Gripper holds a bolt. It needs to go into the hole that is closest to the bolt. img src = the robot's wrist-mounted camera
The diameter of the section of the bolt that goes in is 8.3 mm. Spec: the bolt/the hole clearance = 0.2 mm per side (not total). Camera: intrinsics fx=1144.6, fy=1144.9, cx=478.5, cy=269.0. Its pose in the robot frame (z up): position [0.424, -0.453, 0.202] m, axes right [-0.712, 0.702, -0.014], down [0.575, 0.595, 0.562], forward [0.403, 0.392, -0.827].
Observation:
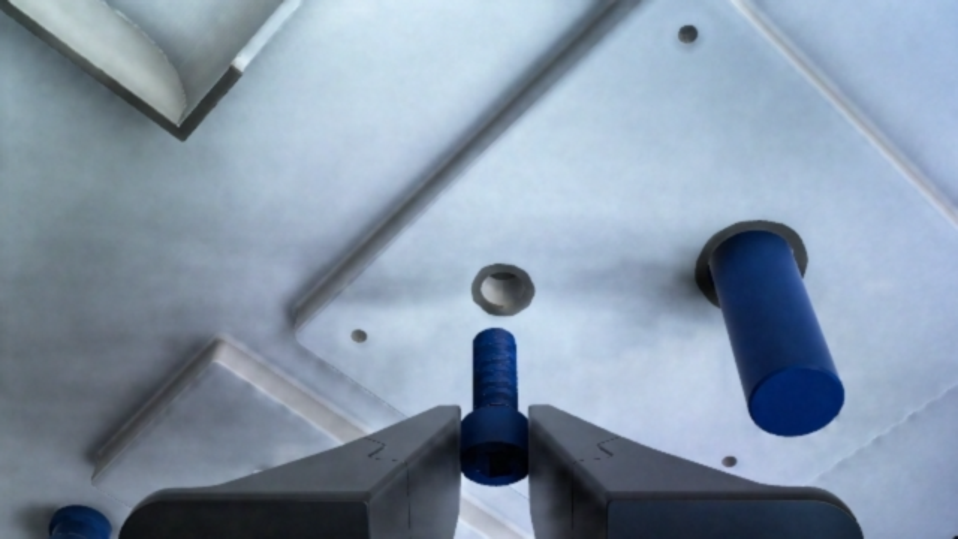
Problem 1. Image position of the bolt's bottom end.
[494, 343]
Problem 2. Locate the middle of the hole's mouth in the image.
[502, 290]
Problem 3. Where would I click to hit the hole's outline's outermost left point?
[480, 290]
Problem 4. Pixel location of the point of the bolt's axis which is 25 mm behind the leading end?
[495, 448]
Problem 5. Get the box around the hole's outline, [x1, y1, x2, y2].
[481, 272, 524, 308]
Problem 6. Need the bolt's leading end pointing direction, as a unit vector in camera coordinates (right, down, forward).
[0.01, -0.68, 0.73]
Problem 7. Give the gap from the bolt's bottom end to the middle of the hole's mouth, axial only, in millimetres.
17 mm
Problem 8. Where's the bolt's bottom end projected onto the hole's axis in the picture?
[503, 341]
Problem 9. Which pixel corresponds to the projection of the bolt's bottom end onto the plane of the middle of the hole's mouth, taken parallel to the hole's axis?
[494, 292]
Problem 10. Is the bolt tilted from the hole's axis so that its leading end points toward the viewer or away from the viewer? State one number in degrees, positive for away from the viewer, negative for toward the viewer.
-9
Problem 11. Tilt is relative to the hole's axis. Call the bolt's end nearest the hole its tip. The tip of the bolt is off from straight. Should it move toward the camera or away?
away
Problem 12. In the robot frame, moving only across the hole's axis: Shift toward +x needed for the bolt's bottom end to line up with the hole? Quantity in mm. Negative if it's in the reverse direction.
-1
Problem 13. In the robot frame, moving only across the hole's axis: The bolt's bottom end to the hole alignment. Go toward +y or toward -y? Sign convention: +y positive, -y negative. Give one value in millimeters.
1
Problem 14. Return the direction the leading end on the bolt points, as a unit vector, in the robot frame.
[-0.10, -0.11, -0.99]
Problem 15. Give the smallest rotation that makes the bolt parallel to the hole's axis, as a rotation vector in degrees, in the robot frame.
[7, -6, 0]
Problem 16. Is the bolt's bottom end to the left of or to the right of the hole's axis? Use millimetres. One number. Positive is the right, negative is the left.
-2
